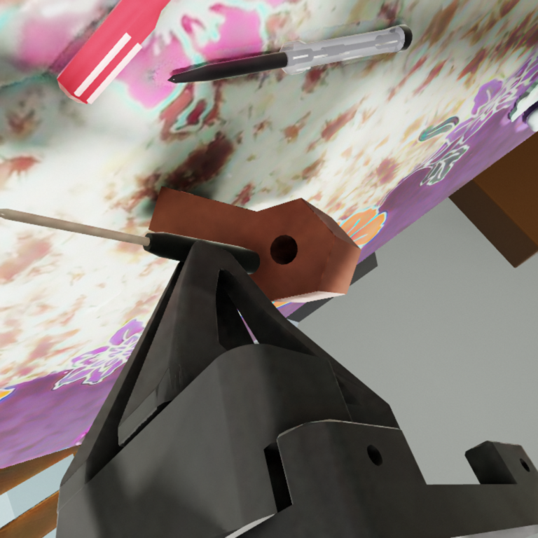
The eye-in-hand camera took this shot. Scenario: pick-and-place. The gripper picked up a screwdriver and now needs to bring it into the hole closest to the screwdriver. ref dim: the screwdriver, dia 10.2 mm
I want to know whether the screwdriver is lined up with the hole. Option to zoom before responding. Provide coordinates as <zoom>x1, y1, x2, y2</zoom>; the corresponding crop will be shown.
<zoom>210, 210, 310, 310</zoom>
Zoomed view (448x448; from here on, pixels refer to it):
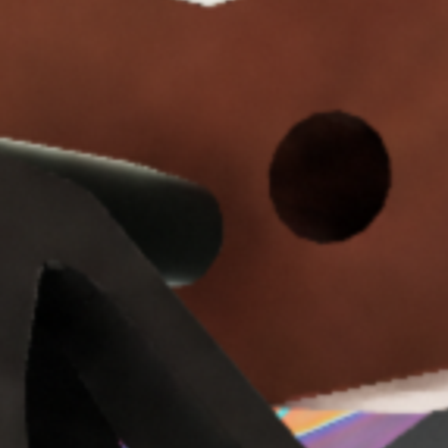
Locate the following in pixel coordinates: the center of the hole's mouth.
(328, 177)
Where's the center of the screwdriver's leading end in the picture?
(200, 236)
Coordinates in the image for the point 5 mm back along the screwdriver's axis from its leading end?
(161, 229)
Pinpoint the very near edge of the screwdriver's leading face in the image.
(233, 246)
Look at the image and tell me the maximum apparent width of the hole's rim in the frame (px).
135
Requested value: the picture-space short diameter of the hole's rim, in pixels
120
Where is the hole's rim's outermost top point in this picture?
(345, 111)
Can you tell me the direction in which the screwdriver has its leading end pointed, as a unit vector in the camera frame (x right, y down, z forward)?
[0.68, 0.13, 0.72]
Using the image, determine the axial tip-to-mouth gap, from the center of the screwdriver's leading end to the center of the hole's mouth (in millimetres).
15.3
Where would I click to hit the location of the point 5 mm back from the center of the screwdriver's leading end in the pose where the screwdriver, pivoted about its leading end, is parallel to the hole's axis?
(174, 231)
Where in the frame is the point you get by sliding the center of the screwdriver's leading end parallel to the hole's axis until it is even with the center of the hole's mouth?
(273, 251)
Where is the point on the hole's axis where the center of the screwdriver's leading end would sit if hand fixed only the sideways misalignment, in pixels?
(260, 155)
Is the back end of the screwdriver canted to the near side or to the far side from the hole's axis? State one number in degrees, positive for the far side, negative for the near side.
17
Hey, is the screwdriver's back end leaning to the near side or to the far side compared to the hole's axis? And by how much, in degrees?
17° to the far side
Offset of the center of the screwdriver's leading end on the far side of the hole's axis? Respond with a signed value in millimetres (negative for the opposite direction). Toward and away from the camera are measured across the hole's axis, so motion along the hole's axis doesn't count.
3.8
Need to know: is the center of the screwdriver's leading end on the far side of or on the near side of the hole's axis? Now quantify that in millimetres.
3.8 mm to the far side
